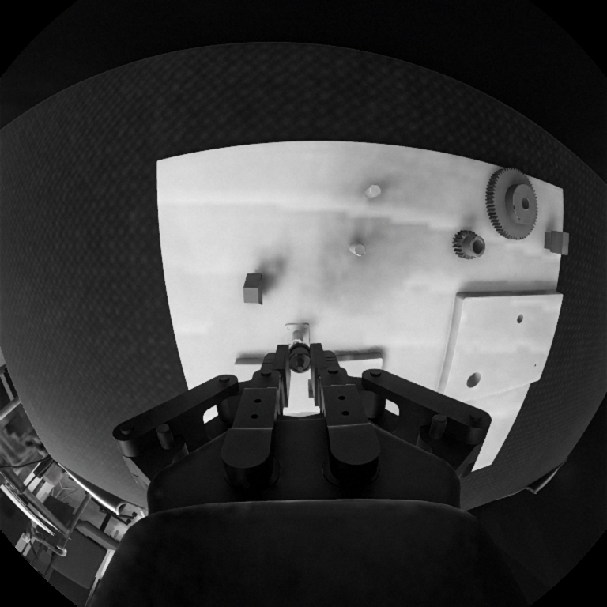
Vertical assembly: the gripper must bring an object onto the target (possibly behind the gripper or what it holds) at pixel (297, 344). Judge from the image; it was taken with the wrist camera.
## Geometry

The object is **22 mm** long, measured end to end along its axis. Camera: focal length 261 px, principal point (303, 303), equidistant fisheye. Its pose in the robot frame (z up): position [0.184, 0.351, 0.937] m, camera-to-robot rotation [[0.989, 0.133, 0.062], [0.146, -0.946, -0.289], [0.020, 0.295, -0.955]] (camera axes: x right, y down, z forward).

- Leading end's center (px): (299, 353)
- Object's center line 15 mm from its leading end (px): (300, 363)
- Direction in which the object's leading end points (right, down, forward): [-0.02, -0.22, 0.97]
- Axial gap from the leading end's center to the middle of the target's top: 0.017 m
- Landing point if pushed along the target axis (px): (299, 341)
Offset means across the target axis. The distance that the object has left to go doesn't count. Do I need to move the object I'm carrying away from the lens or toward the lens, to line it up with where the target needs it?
I need to move it away from the lens.
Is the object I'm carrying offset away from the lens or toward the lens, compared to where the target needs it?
It's offset toward the lens.
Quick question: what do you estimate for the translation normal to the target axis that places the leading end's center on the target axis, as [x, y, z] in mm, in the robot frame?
[-1.3, -2.1, 0.0]
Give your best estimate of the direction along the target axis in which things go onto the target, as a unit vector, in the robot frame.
[0.00, 0.00, -1.00]
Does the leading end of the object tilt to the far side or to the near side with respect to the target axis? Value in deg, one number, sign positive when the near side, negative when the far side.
-4
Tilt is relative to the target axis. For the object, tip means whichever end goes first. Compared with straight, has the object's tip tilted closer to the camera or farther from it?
Farther from the camera.
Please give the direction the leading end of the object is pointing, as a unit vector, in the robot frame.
[0.01, -0.07, -1.00]
